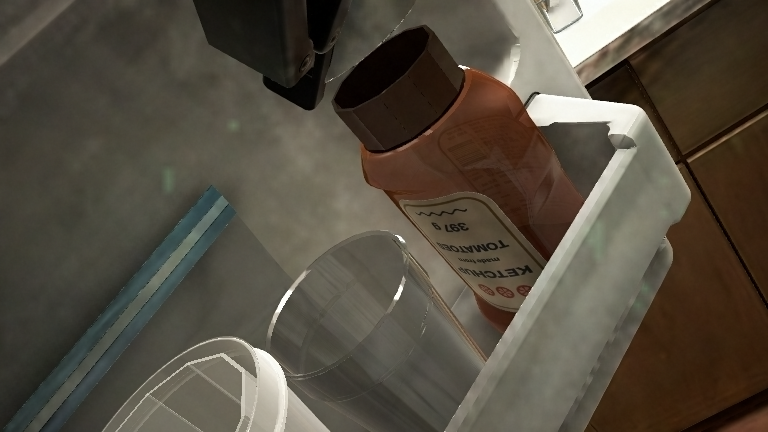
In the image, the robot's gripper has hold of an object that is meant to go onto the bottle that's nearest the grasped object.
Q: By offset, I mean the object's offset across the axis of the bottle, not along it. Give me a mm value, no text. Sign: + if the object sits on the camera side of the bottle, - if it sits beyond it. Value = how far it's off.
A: 3
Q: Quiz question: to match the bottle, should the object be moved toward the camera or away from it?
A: Away from it
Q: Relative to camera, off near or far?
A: Near
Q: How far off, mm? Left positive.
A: -1 mm
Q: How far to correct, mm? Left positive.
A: 1 mm
